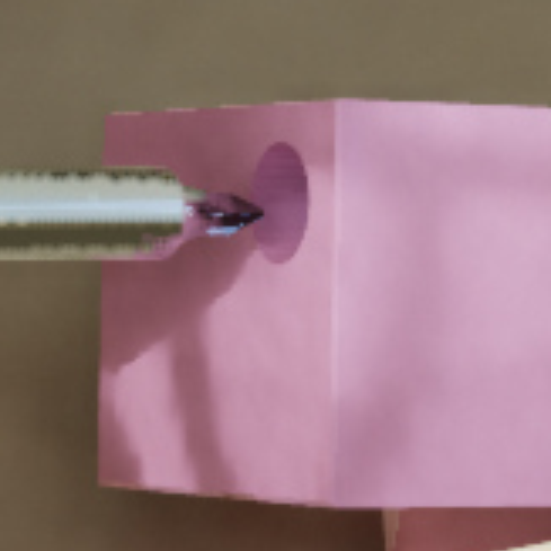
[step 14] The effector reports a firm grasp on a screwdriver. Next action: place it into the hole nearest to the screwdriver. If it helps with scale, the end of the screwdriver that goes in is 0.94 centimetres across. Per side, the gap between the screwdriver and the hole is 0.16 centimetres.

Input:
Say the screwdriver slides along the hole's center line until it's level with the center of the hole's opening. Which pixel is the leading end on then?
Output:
(266, 213)
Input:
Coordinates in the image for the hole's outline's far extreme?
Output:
(250, 202)
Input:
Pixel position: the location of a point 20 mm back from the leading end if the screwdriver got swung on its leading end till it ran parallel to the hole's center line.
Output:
(87, 208)
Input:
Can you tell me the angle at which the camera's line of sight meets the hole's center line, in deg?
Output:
61 deg
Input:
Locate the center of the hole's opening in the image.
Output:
(279, 203)
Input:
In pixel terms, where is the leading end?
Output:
(261, 212)
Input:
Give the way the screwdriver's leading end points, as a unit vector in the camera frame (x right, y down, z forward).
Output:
[0.86, -0.03, 0.51]
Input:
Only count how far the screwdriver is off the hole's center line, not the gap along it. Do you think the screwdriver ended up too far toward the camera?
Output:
No
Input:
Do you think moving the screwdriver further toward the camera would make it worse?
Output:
No
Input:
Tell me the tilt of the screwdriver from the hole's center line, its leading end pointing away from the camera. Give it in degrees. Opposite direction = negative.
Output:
1
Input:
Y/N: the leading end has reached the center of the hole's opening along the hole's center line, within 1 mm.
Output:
Yes
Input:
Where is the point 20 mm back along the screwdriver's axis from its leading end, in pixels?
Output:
(88, 213)
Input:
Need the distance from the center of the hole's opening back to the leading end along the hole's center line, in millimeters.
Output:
0.5 mm
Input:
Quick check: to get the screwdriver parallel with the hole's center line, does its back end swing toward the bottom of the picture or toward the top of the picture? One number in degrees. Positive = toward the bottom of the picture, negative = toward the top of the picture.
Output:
-1
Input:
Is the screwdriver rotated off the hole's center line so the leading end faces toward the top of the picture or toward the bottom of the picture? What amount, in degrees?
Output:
Up, 1 deg
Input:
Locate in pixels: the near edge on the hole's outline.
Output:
(309, 204)
